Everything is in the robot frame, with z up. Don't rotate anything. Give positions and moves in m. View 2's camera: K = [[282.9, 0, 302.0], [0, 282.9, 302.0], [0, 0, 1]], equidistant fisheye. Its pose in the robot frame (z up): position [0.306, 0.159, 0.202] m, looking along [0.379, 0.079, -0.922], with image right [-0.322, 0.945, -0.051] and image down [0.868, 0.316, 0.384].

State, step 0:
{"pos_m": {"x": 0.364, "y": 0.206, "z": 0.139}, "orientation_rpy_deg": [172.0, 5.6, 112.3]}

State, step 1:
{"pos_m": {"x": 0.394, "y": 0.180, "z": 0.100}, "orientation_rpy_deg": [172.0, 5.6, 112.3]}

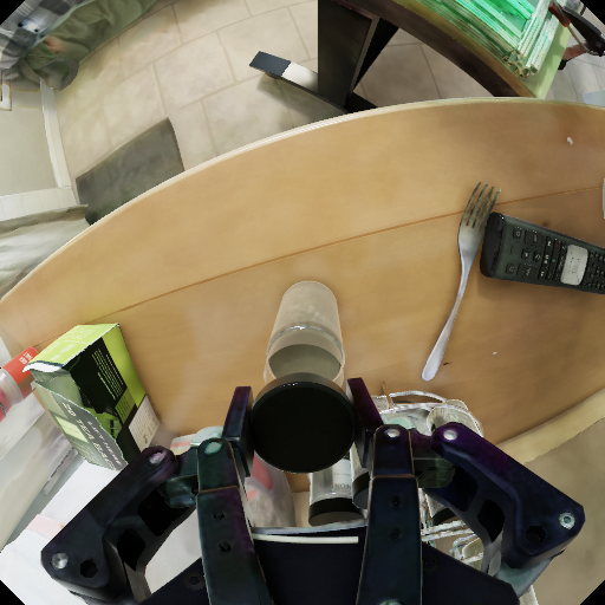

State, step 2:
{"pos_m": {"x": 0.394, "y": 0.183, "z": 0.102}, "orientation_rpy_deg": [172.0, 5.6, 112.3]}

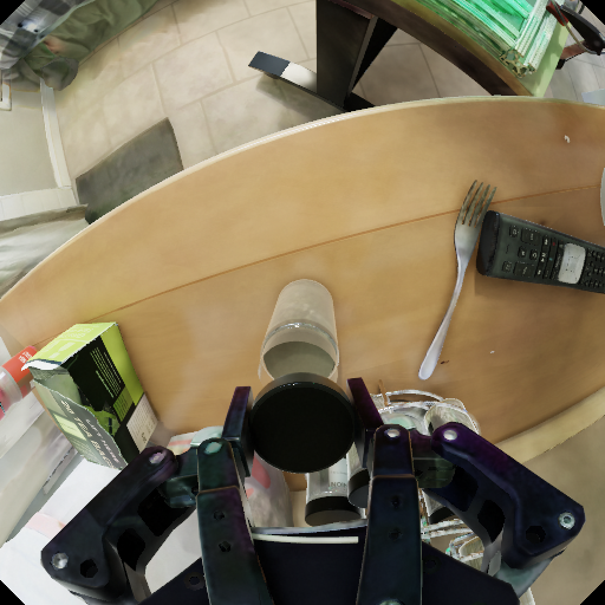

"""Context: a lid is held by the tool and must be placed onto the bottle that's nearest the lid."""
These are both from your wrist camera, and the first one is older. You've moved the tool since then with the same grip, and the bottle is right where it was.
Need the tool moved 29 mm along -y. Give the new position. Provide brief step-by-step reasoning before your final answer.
Now at {"x": 0.394, "y": 0.183, "z": 0.102}
Move by {"x": 0.000, "y": -0.029, "z": 0.000}
x: 0.394 + 0.000 = 0.394
y: 0.183 - 0.029 = 0.154
z: 0.102 + 0.000 = 0.102
Answer: {"x": 0.394, "y": 0.154, "z": 0.102}

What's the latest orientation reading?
[172.0, 5.6, 112.3]
